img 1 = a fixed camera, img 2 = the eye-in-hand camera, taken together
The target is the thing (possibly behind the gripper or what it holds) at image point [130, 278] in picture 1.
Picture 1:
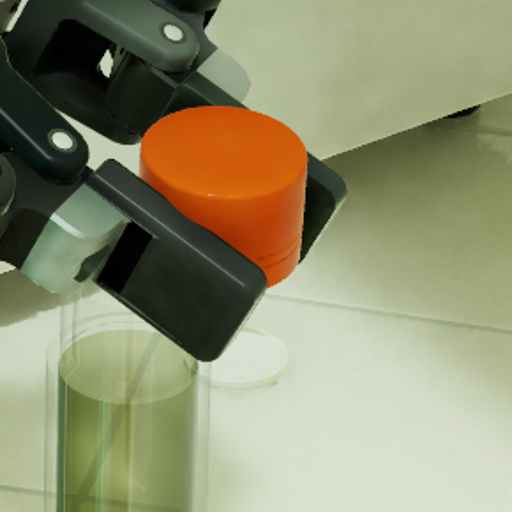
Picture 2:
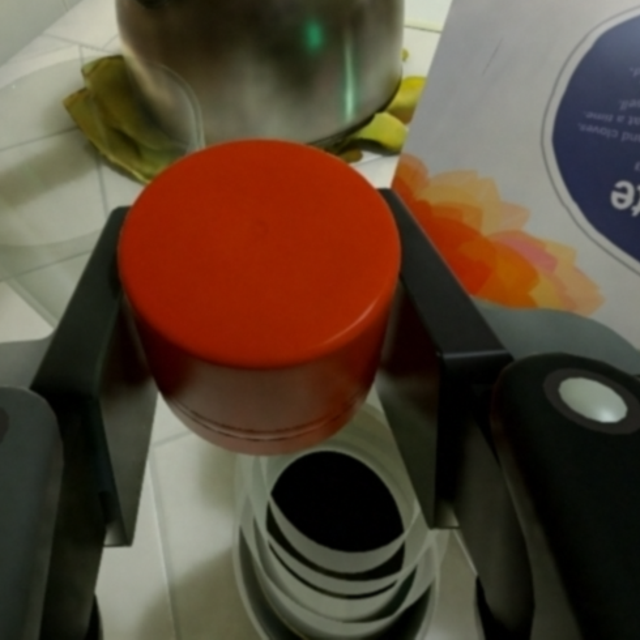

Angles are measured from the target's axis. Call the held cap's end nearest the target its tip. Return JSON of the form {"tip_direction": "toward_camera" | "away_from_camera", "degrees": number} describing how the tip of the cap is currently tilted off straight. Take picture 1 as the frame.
{"tip_direction": "away_from_camera", "degrees": 4}

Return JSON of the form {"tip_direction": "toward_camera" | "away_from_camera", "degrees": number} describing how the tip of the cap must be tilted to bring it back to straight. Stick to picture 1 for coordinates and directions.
{"tip_direction": "toward_camera", "degrees": 4}

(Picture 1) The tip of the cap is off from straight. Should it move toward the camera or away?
toward

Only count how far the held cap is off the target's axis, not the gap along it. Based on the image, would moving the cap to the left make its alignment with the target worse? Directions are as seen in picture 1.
No

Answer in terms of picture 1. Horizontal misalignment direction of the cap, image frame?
right

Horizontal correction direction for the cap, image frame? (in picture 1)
left

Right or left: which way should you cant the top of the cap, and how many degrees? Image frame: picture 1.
Left, 2 degrees

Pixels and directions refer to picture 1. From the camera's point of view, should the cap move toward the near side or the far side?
Toward the near side.
